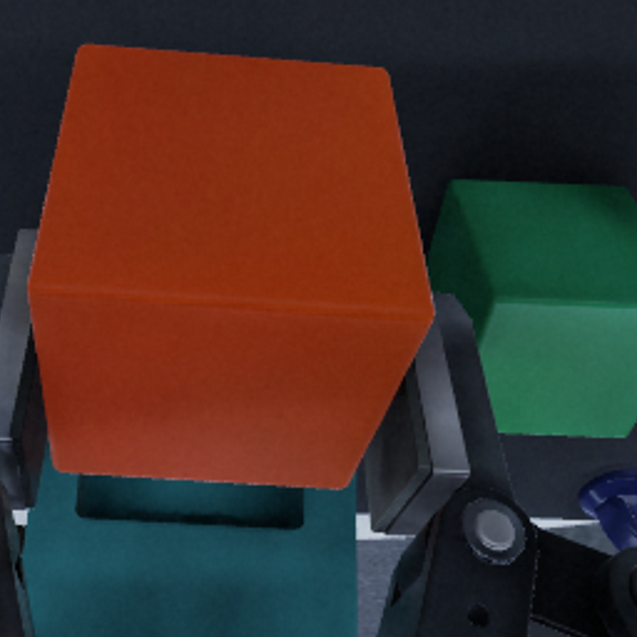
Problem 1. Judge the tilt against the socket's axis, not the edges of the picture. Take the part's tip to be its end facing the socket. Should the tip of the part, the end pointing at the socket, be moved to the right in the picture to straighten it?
Yes

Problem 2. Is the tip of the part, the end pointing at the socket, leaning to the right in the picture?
No

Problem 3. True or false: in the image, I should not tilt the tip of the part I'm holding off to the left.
True

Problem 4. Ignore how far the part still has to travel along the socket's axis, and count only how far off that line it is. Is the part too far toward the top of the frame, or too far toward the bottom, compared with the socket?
Too far toward the top

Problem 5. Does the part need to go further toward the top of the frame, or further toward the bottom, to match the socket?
Further toward the bottom

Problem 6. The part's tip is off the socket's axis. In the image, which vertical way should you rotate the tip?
Up
